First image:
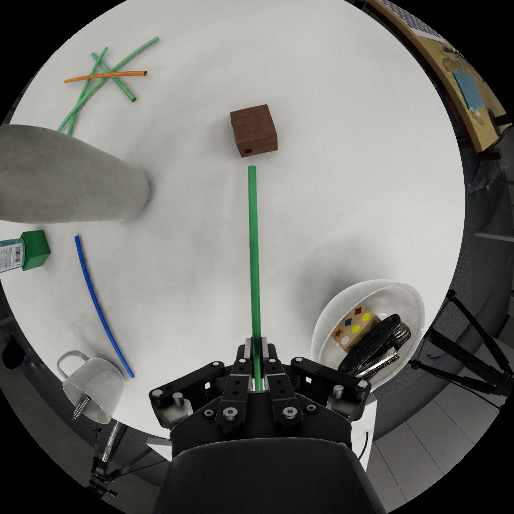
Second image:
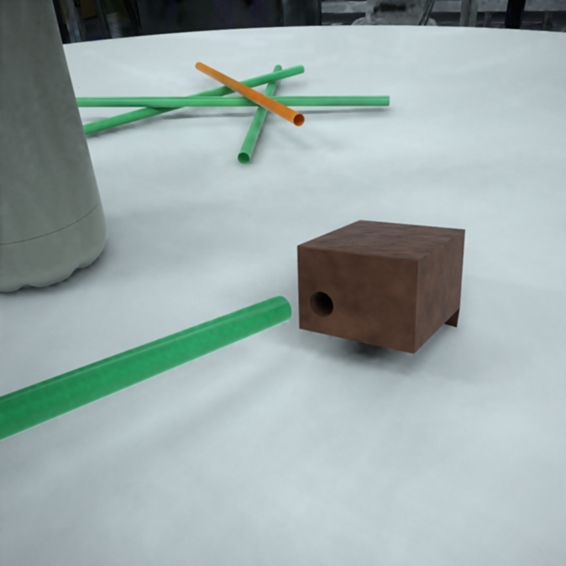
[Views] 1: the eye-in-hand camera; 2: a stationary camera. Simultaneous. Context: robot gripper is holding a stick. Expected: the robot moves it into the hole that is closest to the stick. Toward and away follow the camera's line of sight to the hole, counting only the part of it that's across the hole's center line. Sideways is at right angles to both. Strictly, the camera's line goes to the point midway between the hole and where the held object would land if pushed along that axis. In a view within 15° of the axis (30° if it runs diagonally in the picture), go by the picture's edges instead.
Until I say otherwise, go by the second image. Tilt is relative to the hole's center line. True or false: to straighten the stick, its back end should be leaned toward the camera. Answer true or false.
true

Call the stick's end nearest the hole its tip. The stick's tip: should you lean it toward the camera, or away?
away

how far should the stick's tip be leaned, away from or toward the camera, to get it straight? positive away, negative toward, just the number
+7°

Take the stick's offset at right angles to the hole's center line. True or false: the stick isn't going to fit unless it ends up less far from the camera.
False

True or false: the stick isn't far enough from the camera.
True

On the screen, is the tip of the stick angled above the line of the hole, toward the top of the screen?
No

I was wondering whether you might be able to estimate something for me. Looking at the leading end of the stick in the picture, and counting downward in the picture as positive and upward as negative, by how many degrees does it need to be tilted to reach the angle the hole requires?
-6°

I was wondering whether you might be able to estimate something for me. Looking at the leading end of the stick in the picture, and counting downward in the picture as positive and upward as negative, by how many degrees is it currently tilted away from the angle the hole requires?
+6°

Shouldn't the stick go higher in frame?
No
